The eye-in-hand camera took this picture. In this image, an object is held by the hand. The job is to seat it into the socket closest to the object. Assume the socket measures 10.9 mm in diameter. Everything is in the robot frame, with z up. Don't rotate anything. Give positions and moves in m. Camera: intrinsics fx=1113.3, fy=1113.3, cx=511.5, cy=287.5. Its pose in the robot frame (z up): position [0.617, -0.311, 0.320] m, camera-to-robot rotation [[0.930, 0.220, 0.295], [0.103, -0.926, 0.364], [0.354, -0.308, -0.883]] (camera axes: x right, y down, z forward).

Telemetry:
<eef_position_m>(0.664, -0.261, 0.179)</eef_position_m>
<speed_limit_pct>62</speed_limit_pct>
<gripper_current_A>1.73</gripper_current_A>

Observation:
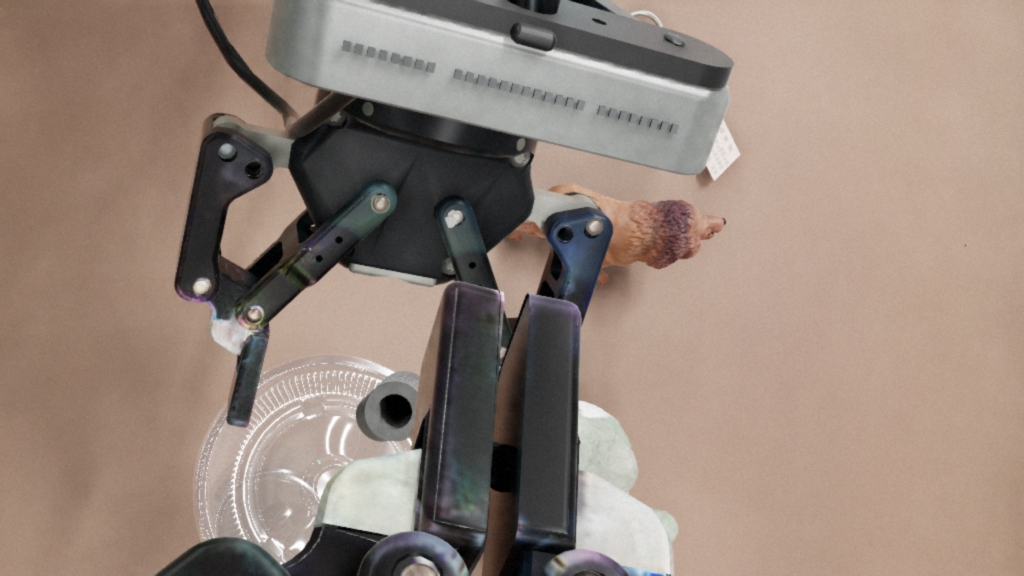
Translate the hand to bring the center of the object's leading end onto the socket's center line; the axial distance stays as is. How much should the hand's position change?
(-0.010, 0.002, -0.002)
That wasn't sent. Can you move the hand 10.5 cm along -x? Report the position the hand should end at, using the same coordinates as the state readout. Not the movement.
(0.559, -0.261, 0.179)
